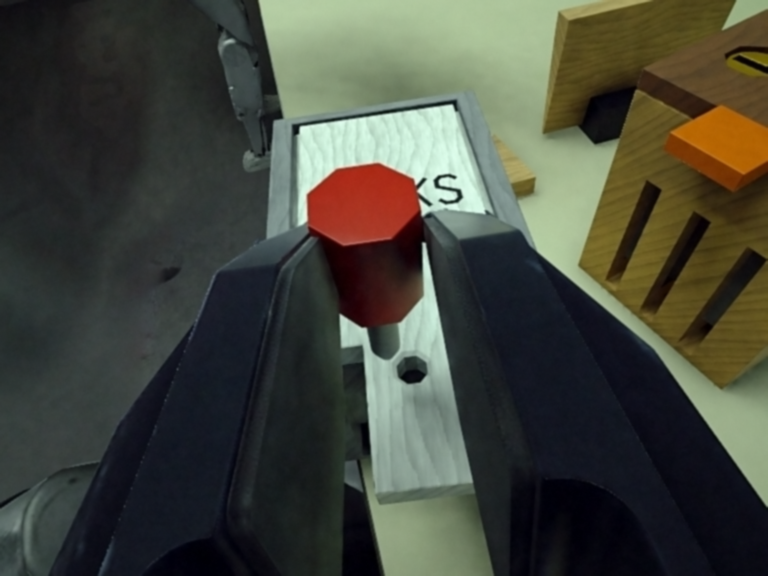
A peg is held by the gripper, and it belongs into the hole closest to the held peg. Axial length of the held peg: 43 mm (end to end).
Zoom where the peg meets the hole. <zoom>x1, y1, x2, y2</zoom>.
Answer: <zoom>270, 280, 510, 520</zoom>
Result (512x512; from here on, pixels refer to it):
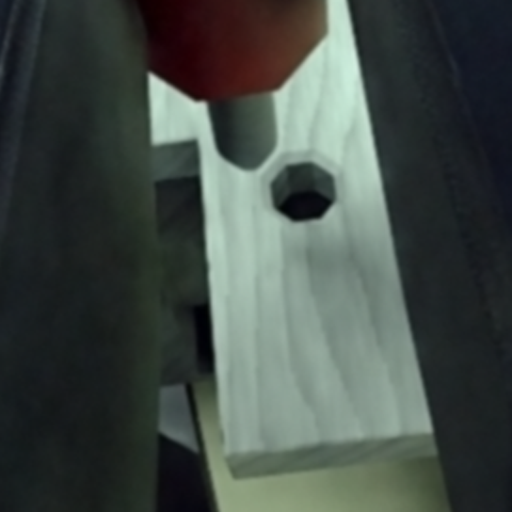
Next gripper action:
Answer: Move the peg 4.9 mm right and 4.0 mm away from the camera. Then push it straight in.
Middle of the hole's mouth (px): (302, 186)
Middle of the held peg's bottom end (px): (249, 158)
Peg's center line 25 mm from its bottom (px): (224, 2)
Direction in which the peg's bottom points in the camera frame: [0.08, 0.59, 0.81]
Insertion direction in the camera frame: [0.10, 0.60, 0.79]
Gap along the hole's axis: 14.9 mm
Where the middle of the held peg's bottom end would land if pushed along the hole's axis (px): (263, 226)
